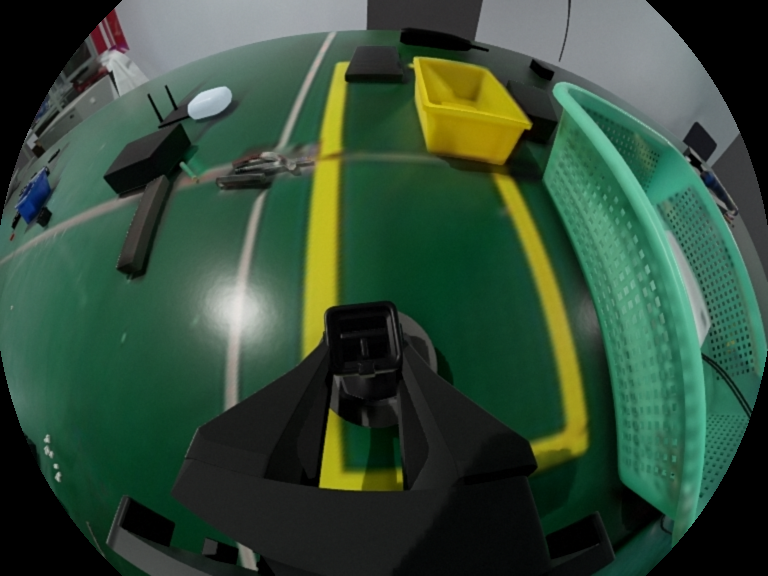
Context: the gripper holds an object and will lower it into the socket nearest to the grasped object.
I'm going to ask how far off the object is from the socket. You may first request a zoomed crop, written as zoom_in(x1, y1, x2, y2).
zoom_in(280, 270, 440, 430)
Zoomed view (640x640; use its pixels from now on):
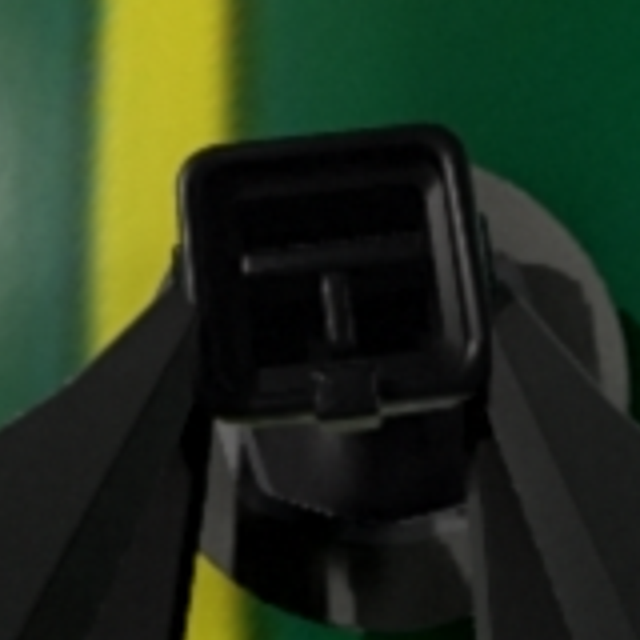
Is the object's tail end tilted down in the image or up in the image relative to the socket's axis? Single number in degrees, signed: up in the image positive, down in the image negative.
0
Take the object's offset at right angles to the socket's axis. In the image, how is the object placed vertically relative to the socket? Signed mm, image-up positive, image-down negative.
+7.9 mm
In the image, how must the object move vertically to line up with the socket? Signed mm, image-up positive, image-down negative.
-7.9 mm
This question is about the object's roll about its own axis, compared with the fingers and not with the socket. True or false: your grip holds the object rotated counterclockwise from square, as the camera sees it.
True
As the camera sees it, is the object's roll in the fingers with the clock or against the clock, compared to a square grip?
against the clock
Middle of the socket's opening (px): [383, 383]
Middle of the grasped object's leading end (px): [340, 310]
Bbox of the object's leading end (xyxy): [217, 194, 470, 430]
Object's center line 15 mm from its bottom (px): [335, 284]
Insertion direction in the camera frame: [-0.05, 0.40, 0.91]
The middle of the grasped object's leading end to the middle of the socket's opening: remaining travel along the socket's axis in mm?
Can't tell exactly when looking along the axis: roughly 0 to 11 mm. A side view would help.
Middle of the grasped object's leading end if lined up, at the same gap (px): [384, 377]
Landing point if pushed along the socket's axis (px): [341, 319]
